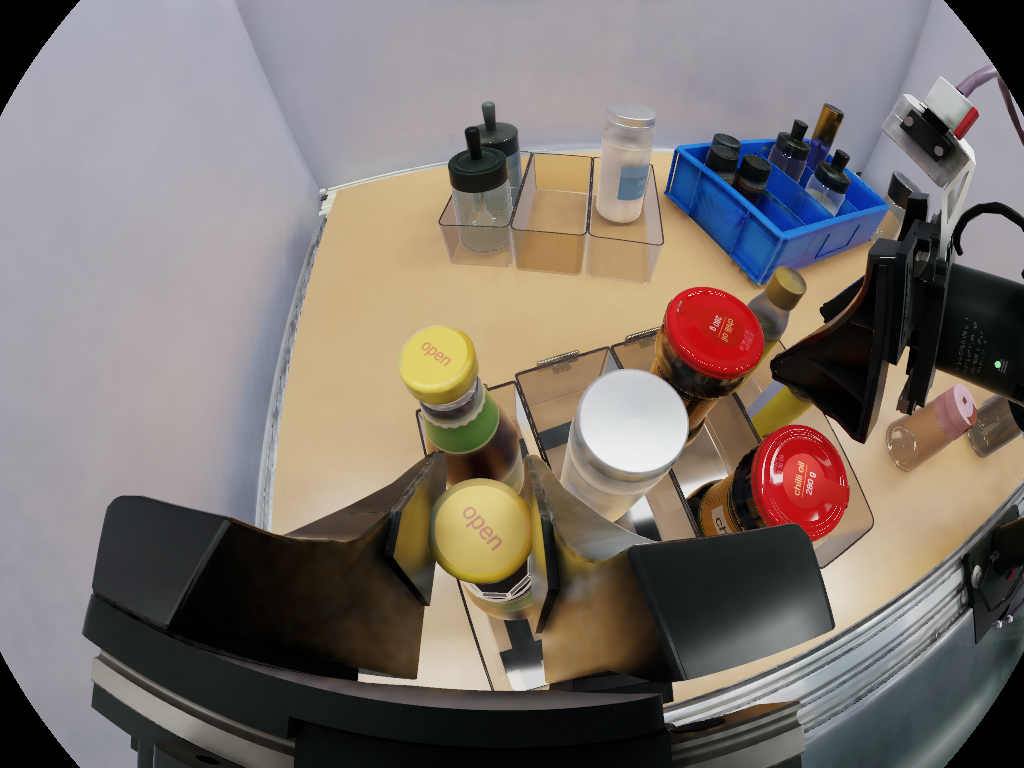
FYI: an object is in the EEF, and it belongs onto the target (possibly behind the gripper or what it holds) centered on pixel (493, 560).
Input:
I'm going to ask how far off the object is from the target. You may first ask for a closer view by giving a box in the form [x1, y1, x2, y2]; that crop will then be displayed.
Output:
[380, 460, 610, 690]
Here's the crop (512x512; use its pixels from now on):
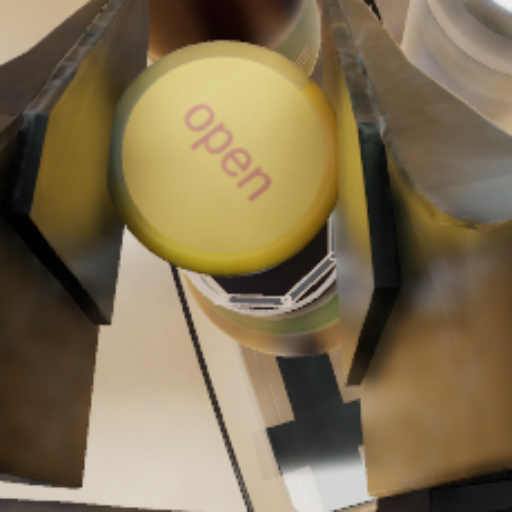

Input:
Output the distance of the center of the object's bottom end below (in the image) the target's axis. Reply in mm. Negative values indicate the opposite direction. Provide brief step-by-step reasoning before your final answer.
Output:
Leading end at (226, 167), target at (252, 223)
Gap along the axis ≈ 2.3 mm
Pushed straight on, it lands at (229, 169)
Its miss has a component of 53.8 px up in the image
Scale that way ≈ 6.58 px/mm
Offset = 53.8 / 6.58 = 8.2 mm
=> -8.2

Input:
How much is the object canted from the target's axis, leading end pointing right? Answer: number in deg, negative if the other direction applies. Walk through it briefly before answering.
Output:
Leading end at (226, 167)
10 mm back along its center line: (223, 157)
If it were straight, that would be at (217, 157)
The difference has a component of 6.6 px right
At about 7.31 px/mm, that's 6.6 / 7.31 = 0.9 mm
Its rear end leans asin(0.9 / 10) = 5° that way, so its leading end points left
=> -5

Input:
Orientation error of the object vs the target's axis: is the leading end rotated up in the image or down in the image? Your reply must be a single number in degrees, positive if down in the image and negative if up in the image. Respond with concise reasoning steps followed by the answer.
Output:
Leading end at (226, 167)
10 mm back along its center line: (223, 157)
If it were straight, that would be at (217, 157)
The difference has a component of 0.9 px up in the image
At about 7.16 px/mm, that's 0.9 / 7.16 = 0.1 mm
Its rear end leans asin(0.1 / 10) = 1° that way, so its leading end points down in the image
=> 1

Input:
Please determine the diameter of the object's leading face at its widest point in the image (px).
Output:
224

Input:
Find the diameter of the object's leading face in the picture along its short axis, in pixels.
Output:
216

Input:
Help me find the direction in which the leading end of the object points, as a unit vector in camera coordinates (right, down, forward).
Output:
[-0.03, 0.49, 0.87]
